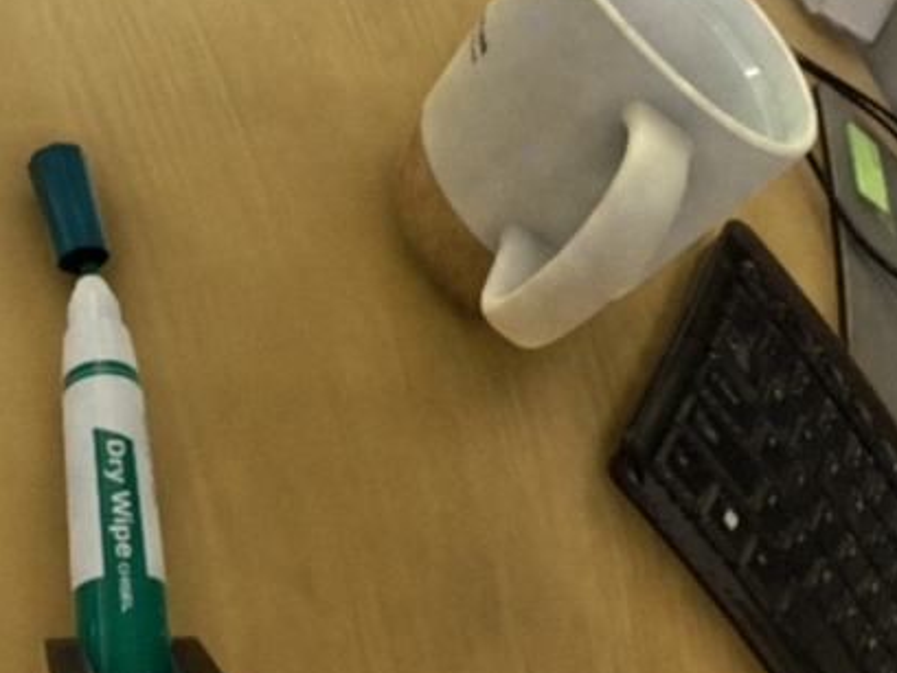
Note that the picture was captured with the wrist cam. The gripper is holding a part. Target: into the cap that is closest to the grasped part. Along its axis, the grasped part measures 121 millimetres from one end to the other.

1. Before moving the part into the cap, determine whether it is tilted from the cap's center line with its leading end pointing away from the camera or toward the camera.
Away
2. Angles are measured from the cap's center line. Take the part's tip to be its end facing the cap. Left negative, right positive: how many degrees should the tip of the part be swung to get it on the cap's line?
-6°
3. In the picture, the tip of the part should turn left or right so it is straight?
left
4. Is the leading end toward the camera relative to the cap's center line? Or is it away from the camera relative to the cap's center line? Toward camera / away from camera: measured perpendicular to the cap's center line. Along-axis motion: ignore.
Toward
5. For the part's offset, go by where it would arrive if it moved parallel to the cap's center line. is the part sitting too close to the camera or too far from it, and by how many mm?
too close to the camera, 9.8 mm
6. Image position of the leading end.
(88, 264)
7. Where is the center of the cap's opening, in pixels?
(83, 260)
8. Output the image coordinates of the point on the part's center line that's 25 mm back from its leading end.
(96, 341)
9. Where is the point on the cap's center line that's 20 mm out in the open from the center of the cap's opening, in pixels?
(100, 325)
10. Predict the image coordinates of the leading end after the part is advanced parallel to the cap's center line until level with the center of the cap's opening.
(81, 240)
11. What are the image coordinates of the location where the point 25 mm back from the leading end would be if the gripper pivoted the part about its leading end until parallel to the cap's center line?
(110, 351)
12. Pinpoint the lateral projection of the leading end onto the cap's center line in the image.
(89, 283)
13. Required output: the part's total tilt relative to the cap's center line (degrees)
15
